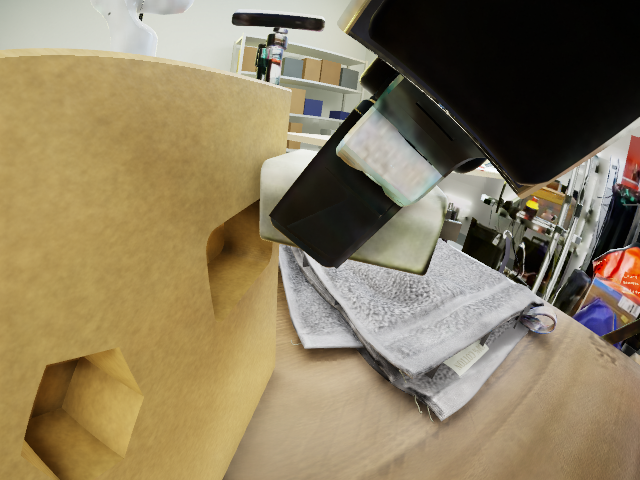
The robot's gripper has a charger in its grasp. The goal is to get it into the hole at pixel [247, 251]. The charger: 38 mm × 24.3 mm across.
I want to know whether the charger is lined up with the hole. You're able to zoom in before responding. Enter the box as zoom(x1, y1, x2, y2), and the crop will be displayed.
zoom(130, 30, 490, 390)
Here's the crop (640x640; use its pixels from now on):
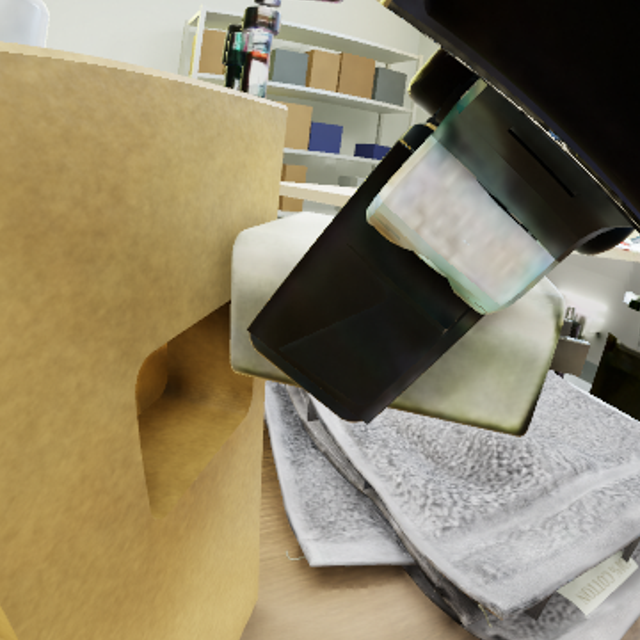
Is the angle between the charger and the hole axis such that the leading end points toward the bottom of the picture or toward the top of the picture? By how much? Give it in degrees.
Up, 1°
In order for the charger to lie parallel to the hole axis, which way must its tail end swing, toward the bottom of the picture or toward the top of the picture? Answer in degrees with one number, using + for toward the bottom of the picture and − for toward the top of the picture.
-1
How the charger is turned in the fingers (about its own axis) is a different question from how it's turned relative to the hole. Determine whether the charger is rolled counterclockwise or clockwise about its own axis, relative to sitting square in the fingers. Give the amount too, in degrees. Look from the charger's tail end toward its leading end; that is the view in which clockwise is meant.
Clockwise, 7°
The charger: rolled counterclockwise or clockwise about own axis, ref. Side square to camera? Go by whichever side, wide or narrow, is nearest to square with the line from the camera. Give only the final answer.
Counterclockwise
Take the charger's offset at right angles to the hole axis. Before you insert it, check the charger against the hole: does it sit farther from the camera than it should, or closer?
Farther
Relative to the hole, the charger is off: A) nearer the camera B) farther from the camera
B
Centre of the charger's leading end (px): (264, 282)
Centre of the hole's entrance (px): (209, 393)
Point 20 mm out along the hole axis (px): (335, 420)
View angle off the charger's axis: 72°
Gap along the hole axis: 0 mm
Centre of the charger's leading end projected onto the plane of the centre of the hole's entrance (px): (264, 282)
